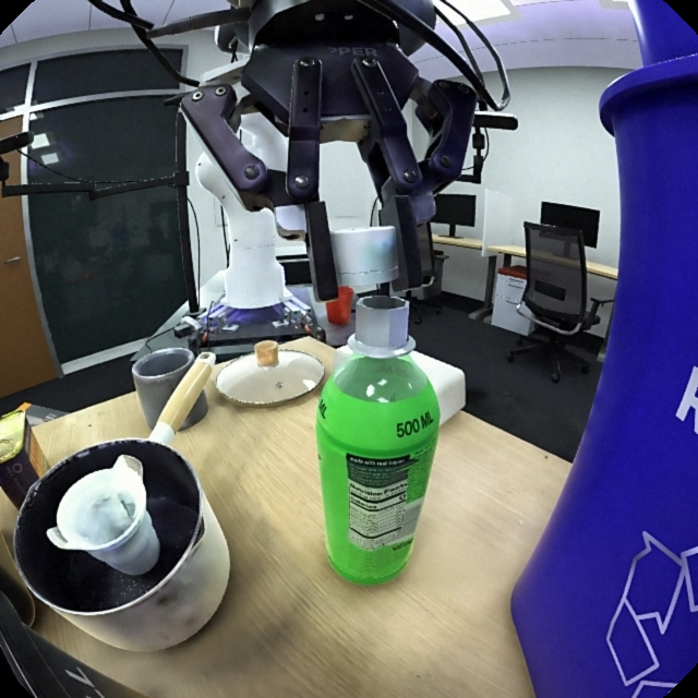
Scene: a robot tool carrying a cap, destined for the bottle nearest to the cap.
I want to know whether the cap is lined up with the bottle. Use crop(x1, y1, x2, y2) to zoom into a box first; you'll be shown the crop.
crop(260, 200, 440, 380)
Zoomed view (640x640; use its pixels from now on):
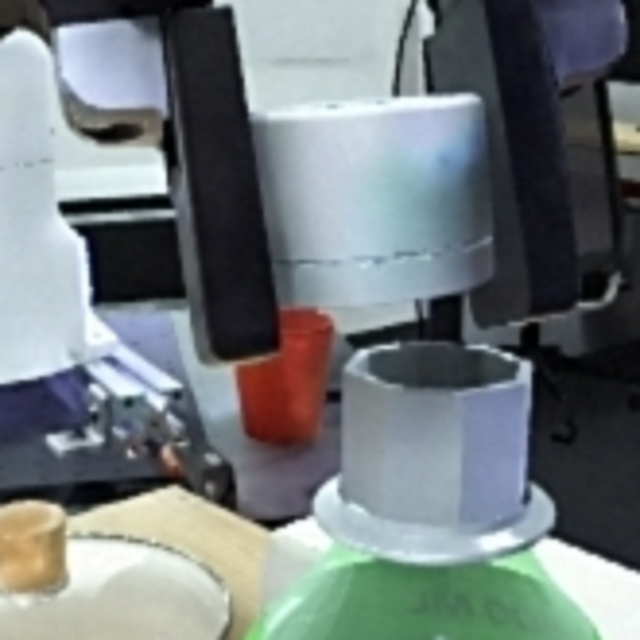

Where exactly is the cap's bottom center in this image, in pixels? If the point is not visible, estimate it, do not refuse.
(367, 281)

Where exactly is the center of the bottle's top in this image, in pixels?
(439, 365)

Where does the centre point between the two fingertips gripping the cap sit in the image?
(386, 340)

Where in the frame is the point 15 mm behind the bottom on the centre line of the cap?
(356, 153)

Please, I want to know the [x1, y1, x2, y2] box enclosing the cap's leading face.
[241, 259, 494, 309]

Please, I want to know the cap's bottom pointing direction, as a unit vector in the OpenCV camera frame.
[0.09, 0.92, 0.38]

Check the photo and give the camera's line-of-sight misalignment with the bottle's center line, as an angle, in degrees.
74

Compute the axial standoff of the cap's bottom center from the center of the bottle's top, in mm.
12

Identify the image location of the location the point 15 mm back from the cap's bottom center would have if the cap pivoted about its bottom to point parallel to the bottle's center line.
(368, 153)

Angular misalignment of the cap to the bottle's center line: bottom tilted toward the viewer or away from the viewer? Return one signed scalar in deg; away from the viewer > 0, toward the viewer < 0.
-1

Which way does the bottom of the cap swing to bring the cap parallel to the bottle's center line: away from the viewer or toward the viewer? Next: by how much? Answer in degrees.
1° away

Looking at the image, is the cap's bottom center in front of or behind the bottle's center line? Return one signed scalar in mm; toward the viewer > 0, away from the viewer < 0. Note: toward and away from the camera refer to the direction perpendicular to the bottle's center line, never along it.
8

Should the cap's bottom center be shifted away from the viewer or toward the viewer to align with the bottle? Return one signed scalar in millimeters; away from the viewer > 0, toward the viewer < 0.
8

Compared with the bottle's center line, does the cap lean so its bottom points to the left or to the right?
right

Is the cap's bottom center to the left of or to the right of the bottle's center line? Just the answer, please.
left

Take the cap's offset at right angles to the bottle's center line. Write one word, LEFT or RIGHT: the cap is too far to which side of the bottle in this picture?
LEFT

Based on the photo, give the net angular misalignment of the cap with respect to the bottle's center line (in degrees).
5
